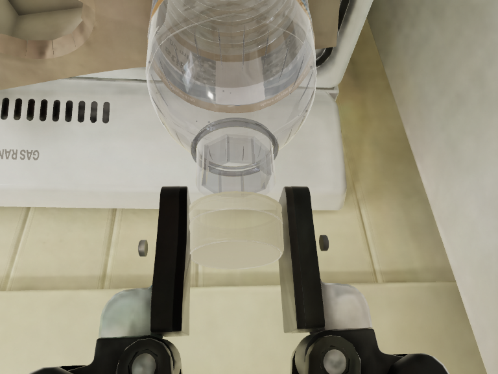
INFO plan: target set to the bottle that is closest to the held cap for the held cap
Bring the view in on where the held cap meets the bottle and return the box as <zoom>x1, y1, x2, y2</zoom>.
<zoom>150, 130, 300, 280</zoom>
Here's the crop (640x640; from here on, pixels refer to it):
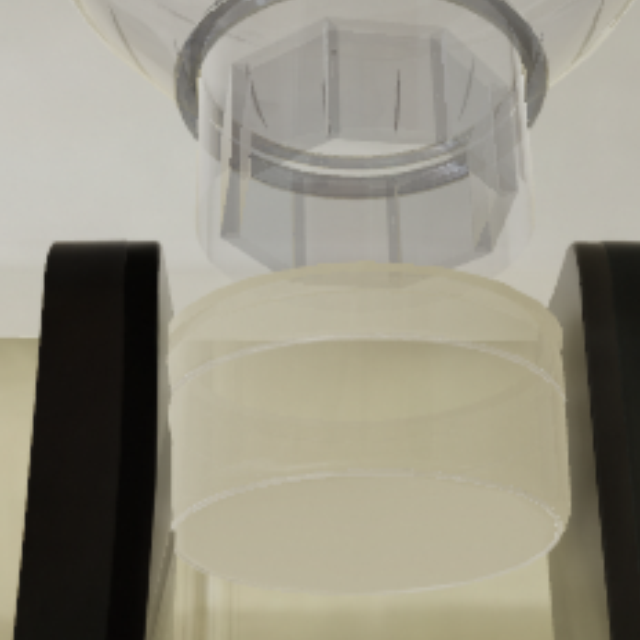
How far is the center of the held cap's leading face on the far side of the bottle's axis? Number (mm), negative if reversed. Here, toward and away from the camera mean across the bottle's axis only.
-0.7
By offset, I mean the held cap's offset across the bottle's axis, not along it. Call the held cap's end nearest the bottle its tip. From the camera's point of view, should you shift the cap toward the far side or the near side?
The far side
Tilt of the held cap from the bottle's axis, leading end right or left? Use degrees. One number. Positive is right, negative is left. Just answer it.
+1
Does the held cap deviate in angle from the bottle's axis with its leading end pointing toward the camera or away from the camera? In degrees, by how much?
Toward, 4°
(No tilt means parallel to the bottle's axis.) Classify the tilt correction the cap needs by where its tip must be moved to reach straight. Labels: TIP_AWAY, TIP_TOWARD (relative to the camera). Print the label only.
TIP_AWAY
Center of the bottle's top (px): (366, 214)
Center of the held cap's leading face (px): (363, 353)
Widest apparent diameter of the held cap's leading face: 404 px
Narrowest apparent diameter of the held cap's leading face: 166 px
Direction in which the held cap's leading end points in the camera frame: [-0.03, -0.88, 0.47]
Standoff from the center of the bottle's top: 11.8 mm
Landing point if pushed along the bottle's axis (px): (358, 209)
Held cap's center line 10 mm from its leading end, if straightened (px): (367, 488)
